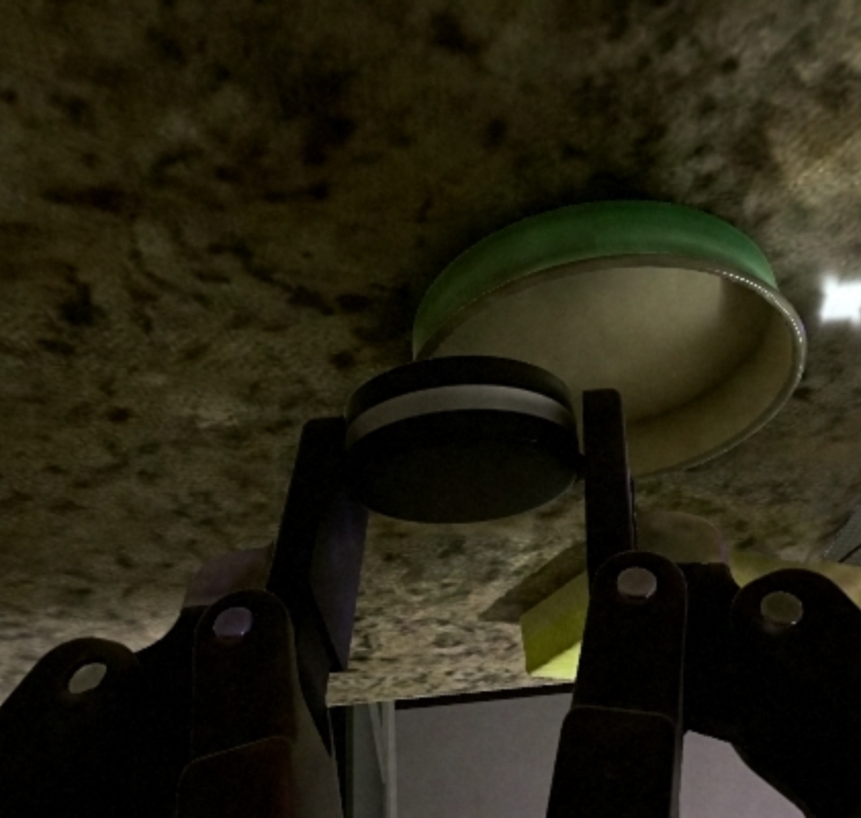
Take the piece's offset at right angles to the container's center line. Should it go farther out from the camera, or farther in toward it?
Farther out from the camera, 8.7 mm.
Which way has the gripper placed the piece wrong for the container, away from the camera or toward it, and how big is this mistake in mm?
Toward the camera, 8.7 mm.
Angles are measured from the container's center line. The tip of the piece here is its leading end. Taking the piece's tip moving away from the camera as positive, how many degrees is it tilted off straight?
-6°
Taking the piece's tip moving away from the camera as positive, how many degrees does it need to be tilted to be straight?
6°
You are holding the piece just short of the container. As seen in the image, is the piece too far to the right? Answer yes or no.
No
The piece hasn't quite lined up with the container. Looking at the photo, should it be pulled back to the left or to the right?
It should be pulled back to the right.
